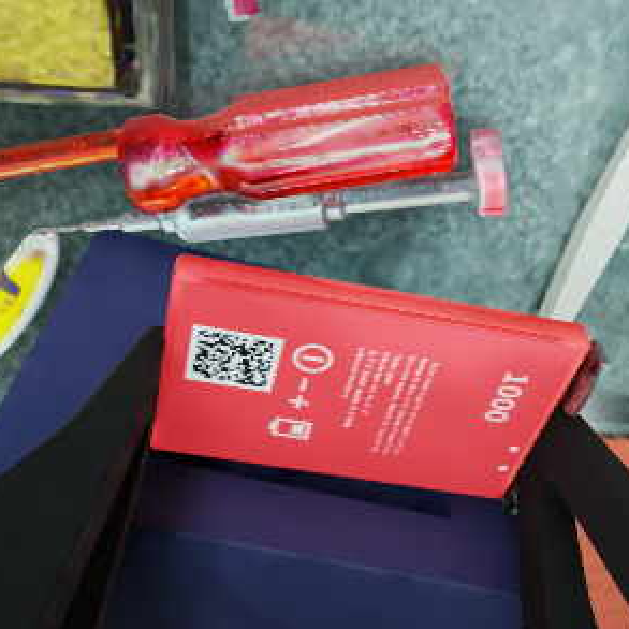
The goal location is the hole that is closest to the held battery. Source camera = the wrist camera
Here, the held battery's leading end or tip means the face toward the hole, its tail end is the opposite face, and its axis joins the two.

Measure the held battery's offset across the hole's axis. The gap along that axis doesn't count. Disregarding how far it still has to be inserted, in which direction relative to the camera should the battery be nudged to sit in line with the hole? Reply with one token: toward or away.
toward

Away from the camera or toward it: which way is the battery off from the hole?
away

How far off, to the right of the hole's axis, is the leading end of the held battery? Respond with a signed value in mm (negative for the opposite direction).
13

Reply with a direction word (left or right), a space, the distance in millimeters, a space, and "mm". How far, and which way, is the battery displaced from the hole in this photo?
right 13 mm

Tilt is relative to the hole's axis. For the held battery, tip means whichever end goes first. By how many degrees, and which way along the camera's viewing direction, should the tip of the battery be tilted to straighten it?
7° toward the camera

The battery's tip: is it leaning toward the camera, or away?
away
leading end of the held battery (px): (338, 470)
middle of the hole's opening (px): (268, 461)
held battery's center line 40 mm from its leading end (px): (394, 313)
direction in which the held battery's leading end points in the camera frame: [-0.24, 0.76, 0.60]
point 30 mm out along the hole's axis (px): (309, 335)
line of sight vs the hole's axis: 45 degrees
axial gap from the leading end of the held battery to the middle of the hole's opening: 1 mm
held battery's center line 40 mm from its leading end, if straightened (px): (403, 299)
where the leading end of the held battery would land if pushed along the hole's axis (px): (336, 474)
